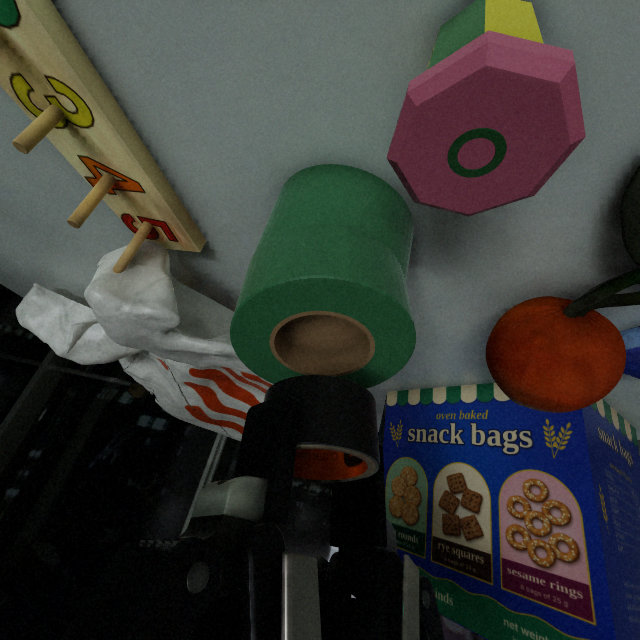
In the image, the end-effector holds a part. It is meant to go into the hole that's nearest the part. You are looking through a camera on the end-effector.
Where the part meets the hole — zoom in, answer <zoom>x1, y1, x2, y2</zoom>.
<zoom>180, 230, 440, 490</zoom>
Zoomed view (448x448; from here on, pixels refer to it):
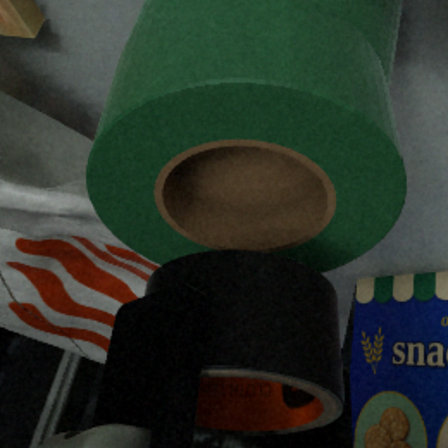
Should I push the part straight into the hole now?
Not yet. Tilt the part's tail end 2.9° toward the camera, pivoting on its leading end. Move the part 3 mm away from the camera. Then push it straight in.
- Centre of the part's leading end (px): (241, 297)
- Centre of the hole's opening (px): (244, 203)
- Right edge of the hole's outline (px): (328, 206)
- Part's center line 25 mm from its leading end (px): (236, 404)
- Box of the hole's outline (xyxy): [162, 145, 327, 249]
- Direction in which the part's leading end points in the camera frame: [0.05, -0.76, 0.65]
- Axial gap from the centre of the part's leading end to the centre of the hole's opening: 32 mm
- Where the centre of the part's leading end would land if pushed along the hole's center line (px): (246, 196)
